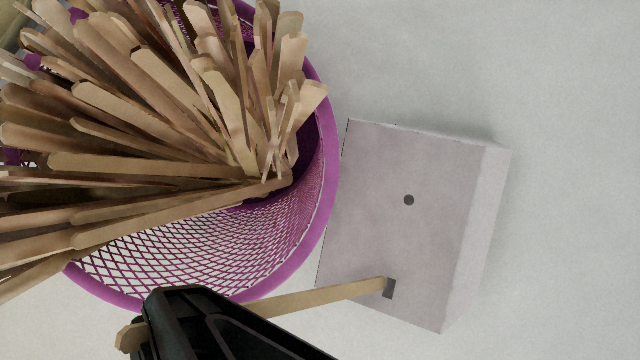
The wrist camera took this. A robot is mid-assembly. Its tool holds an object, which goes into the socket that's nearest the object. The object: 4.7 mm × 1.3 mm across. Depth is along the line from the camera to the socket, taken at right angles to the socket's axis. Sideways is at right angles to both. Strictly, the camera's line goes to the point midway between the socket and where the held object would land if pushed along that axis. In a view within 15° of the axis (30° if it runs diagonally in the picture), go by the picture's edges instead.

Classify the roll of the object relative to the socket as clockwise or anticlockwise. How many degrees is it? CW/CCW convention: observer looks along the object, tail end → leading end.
2° anticlockwise
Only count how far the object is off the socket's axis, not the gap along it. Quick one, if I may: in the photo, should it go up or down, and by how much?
Down, 2.5 mm
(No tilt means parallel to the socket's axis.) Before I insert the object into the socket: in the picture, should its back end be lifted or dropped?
Dropped
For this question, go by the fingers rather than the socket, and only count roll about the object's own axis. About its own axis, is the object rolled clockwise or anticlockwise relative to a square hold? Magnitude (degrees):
23° anticlockwise
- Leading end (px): (383,282)
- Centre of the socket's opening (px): (389,288)
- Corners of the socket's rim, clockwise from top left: (386,276), (396,279), (391,299), (381,296)
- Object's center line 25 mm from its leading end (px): (348,290)
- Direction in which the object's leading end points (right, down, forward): [0.51, 0.06, 0.86]
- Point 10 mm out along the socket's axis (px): (377,294)
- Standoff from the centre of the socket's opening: 2.5 mm
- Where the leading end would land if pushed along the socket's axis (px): (386,281)
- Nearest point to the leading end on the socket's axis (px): (386,289)
